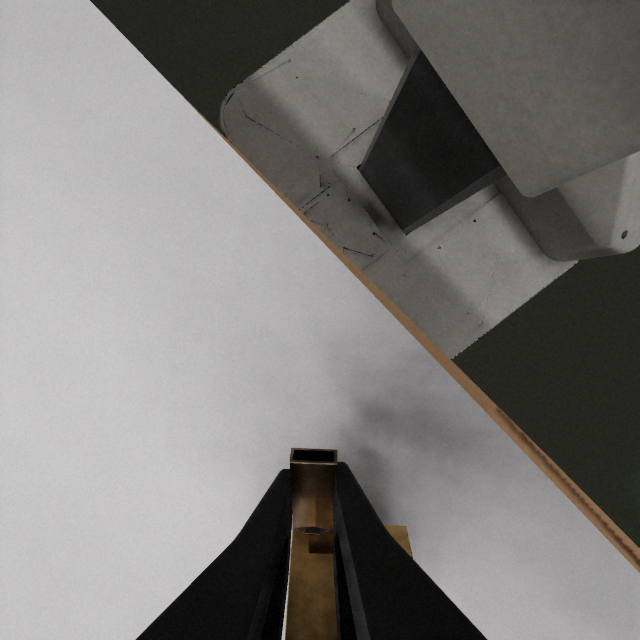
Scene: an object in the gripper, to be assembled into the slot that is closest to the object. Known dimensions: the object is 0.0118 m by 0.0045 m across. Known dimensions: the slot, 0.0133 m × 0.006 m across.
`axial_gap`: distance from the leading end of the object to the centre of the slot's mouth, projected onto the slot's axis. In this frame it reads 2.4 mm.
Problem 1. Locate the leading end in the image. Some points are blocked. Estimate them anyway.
(312, 527)
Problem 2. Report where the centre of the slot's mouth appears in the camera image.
(330, 543)
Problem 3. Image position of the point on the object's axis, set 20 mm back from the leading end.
(313, 493)
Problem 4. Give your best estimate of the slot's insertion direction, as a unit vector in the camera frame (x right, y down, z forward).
[-0.03, 0.89, 0.45]
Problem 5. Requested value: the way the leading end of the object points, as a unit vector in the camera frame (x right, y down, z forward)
[-0.02, 0.81, 0.59]
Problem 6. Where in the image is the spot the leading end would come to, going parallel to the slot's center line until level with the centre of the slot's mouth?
(312, 532)
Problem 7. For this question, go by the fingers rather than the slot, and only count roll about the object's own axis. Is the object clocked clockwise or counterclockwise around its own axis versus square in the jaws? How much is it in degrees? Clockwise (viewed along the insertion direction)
1.5 degrees clockwise
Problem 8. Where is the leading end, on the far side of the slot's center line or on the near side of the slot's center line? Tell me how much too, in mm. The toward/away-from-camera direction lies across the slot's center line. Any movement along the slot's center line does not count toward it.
3.2 mm to the far side
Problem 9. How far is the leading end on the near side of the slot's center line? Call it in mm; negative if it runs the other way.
-3.2
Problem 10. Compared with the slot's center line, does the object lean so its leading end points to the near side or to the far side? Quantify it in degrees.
9.3 degrees to the far side
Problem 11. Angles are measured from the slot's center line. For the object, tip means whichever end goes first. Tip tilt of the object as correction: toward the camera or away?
As correction, the tip should be tilted 9.3° toward the camera.
